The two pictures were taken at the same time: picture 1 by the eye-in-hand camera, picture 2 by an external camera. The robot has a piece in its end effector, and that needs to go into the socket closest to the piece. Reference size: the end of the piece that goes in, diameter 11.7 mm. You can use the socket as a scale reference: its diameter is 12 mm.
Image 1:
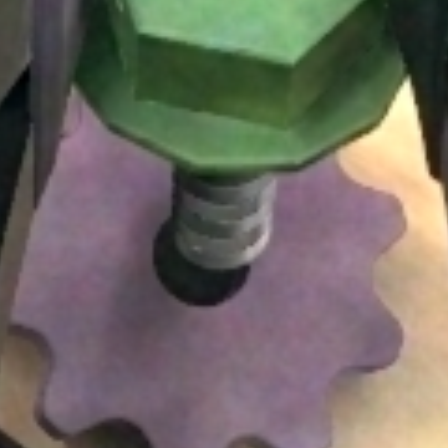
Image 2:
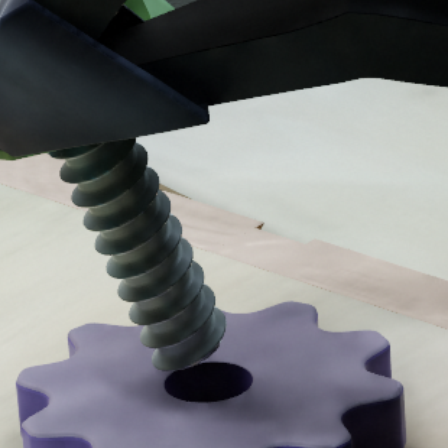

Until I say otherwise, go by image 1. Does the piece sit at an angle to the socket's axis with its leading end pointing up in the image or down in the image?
down

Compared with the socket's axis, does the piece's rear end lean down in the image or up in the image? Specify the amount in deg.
up, 16.7°

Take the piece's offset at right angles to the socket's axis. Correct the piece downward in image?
Yes

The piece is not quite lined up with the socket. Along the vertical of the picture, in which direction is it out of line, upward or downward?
Upward

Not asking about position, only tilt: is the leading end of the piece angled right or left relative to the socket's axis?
right

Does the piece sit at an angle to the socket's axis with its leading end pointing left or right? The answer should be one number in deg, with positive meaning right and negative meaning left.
9.4
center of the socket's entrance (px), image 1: [202, 256]
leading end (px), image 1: [216, 231]
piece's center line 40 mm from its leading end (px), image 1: [229, 47]
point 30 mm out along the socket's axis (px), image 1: [260, 209]
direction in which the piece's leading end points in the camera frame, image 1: [0.01, 0.60, 0.80]
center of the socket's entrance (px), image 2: [208, 381]
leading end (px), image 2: [190, 352]
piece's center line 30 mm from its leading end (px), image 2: [105, 177]
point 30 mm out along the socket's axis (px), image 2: [192, 180]
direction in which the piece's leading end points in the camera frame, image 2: [0.35, 0.77, 0.54]
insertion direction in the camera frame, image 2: [0.05, 0.89, 0.45]
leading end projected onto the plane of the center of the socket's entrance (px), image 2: [192, 378]
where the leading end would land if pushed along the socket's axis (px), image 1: [209, 237]

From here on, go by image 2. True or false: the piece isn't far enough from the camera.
False
